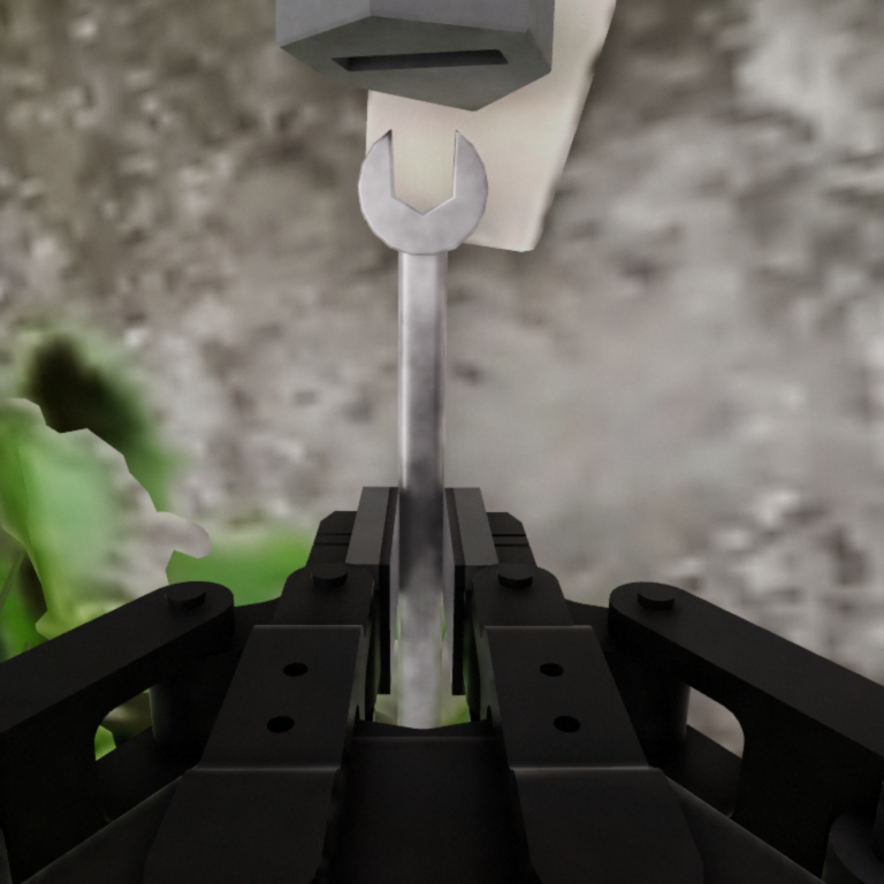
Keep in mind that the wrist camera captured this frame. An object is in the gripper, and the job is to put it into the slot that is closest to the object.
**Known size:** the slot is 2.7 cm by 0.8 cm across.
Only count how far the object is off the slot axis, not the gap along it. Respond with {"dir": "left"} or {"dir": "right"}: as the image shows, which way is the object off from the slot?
{"dir": "right"}
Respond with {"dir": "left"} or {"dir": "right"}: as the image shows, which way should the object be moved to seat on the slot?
{"dir": "left"}
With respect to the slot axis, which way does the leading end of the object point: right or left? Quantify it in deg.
Left, 1 deg
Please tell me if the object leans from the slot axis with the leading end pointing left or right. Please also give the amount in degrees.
Left, 1 deg
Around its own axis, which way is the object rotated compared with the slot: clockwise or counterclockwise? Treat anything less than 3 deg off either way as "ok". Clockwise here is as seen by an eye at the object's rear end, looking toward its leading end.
Clockwise
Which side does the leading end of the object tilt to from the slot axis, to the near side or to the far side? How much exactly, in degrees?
Near side, 2 deg
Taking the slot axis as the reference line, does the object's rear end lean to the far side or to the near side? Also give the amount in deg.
Far side, 2 deg
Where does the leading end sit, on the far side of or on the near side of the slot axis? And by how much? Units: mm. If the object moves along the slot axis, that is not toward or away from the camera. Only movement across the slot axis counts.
Far side, 14 mm
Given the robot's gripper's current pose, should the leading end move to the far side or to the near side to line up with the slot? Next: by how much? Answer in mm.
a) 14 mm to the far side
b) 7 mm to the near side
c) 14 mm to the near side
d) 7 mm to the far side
c
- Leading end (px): (423, 130)
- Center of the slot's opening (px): (419, 60)
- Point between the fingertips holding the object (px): (421, 549)
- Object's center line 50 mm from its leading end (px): (421, 413)
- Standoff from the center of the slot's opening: 8 mm
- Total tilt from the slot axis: 2 deg
